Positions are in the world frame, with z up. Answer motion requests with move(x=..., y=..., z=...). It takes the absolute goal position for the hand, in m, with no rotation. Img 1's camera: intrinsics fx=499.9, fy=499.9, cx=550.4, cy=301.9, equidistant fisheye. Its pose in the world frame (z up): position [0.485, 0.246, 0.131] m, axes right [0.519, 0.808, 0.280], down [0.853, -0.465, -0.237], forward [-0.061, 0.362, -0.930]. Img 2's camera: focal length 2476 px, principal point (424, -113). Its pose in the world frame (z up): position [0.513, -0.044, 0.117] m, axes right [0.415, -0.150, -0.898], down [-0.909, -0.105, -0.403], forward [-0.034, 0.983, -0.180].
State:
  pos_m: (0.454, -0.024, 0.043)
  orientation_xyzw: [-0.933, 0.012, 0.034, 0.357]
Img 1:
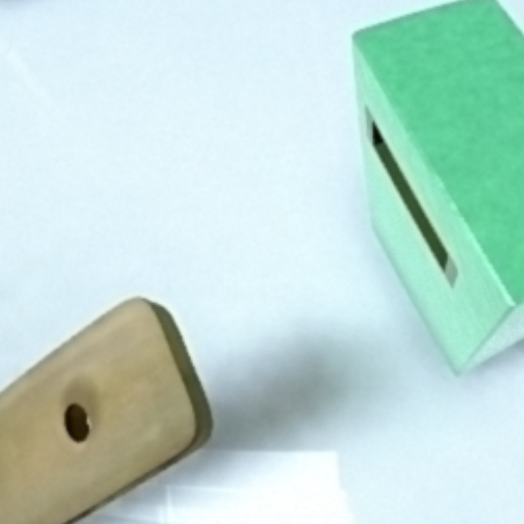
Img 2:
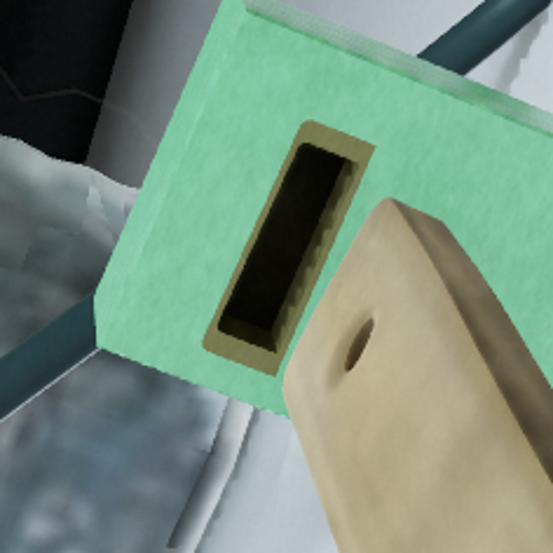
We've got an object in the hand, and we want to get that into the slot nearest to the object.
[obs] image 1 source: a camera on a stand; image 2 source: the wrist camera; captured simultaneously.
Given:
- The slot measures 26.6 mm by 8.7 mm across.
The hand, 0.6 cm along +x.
move(x=0.460, y=-0.024, z=0.043)
